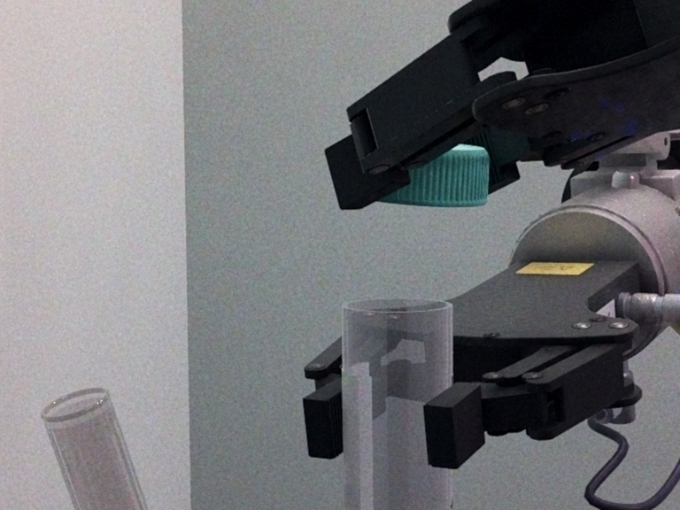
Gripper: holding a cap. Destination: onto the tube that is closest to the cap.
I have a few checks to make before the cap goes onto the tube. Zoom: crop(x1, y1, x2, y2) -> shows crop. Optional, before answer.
crop(320, 80, 610, 370)
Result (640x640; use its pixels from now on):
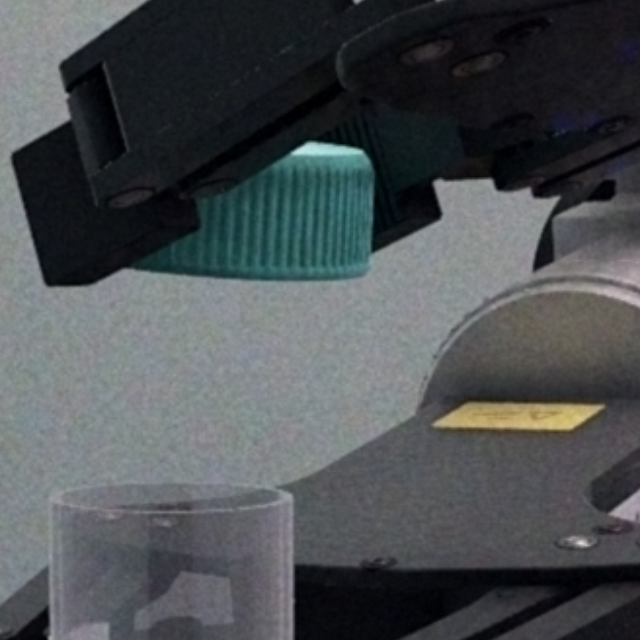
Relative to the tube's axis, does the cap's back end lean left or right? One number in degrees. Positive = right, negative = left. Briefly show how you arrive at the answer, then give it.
Lower end at [220, 263]
10 mm back along its center line: [226, 176]
If it were straight, that would be at [220, 176]
The difference has a component of 6.2 px right
At about 8.74 px/mm, that's 6.2 / 8.74 = 0.7 mm
Its back end leans asin(0.7 / 10) = 4° that way, so its lower end points left
=> 4
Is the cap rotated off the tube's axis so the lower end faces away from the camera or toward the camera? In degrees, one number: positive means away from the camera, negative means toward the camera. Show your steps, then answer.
If it were straight, the cap would be seen about 88° from end-on
It's seen about 84° from end-on
Its back end leans 88 - 84 = 4° toward the camera, so its lower end points away from the camera
=> 4
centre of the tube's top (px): [170, 495]
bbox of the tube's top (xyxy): [48, 481, 293, 510]
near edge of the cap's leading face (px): [221, 278]
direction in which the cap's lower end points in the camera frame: [-0.06, 0.99, 0.15]
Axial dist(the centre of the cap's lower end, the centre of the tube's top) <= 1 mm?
no
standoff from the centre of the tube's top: 26.5 mm
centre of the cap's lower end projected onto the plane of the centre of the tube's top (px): [221, 492]
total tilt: 6°
